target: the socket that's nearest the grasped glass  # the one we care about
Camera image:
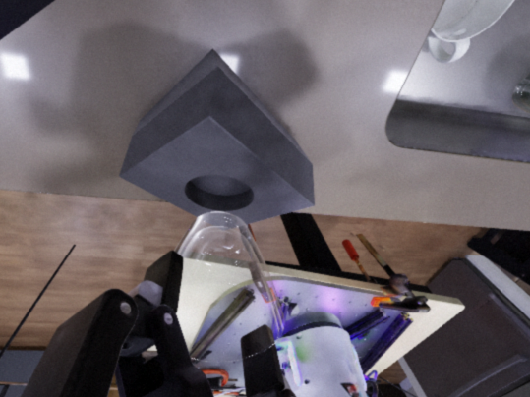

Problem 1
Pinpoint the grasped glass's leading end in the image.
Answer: [218, 234]
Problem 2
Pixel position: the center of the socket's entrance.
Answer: [219, 194]
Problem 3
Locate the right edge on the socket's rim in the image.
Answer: [253, 199]
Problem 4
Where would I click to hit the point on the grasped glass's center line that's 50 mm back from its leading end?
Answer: [216, 288]
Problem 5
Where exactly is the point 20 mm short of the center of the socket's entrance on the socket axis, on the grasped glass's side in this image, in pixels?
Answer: [216, 218]
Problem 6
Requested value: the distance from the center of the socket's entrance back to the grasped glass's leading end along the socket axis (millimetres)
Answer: 29.5 mm
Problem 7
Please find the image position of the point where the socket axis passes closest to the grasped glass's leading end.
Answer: [214, 229]
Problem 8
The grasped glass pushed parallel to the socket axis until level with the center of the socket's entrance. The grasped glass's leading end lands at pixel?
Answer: [222, 201]
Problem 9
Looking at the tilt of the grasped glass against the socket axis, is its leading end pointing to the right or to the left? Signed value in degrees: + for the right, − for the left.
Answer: -3
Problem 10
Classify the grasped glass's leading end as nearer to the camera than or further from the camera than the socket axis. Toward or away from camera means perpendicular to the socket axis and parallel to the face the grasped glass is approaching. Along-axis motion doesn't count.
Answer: further
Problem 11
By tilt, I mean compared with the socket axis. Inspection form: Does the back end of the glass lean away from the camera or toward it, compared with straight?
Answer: The back end leans 27° toward the camera.
